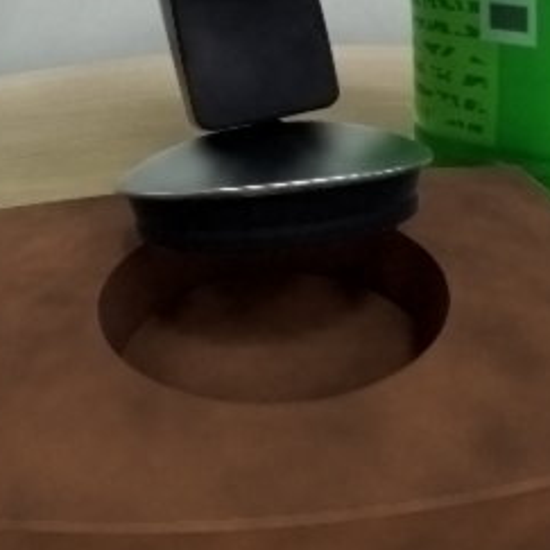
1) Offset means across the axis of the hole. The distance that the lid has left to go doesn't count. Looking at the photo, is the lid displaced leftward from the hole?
No
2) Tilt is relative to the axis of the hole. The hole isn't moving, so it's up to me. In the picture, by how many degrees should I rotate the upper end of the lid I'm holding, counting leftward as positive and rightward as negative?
-3°
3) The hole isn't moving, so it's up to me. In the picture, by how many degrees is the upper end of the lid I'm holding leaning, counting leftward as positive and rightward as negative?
3°
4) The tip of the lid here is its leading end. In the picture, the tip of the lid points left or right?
right
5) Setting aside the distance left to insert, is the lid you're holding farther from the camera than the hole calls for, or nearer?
Farther
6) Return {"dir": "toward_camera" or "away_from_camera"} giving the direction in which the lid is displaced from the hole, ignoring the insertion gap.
{"dir": "away_from_camera"}
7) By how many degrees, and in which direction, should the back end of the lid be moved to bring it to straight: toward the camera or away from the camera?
13°, toward the camera
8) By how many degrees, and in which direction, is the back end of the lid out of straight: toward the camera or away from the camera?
13°, away from the camera
